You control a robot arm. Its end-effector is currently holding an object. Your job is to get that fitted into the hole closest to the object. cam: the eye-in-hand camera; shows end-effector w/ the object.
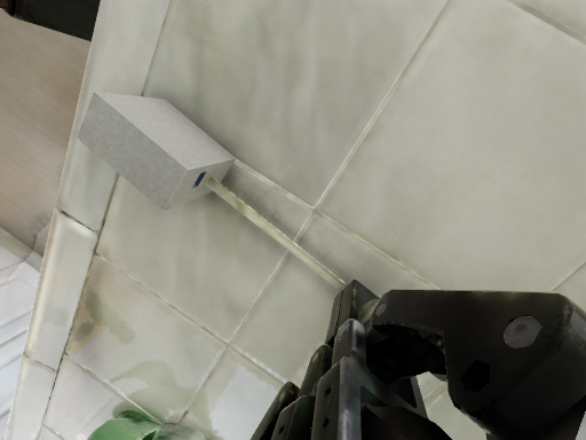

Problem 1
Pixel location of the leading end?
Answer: (208, 180)
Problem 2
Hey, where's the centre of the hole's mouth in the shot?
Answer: (199, 179)
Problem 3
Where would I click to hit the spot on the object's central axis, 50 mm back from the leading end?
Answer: (289, 244)
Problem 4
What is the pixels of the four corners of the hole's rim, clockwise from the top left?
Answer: (200, 173), (206, 171), (197, 186), (191, 188)
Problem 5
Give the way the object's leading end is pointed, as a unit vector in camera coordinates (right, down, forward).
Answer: [-0.78, -0.62, -0.02]
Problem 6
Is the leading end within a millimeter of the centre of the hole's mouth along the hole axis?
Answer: yes
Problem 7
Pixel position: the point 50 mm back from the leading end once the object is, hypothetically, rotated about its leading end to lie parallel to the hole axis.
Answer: (287, 246)
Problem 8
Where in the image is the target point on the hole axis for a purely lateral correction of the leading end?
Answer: (200, 180)
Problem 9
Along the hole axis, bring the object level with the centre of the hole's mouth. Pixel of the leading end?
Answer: (207, 179)
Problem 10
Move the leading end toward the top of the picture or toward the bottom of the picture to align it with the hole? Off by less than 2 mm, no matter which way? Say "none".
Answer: down
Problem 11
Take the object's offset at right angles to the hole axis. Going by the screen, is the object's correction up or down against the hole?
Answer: The correction is down on the screen.
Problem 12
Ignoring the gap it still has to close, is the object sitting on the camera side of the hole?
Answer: No
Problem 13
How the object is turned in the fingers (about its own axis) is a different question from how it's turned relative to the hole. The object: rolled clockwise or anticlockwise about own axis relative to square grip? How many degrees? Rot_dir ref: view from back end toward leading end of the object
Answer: Can't tell exactly from this view: probably between 11 degrees clockwise and 39 degrees anticlockwise. I'd look again from closer, or from another side.
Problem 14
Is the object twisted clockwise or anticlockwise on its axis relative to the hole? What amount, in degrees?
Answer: Hard to tell from this view: probably between 8 degrees clockwise and 42 degrees anticlockwise. I'd look again from closer, or from another side.
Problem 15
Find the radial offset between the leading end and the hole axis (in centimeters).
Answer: 0.90 cm
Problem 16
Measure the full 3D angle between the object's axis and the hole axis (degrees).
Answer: 3 degrees
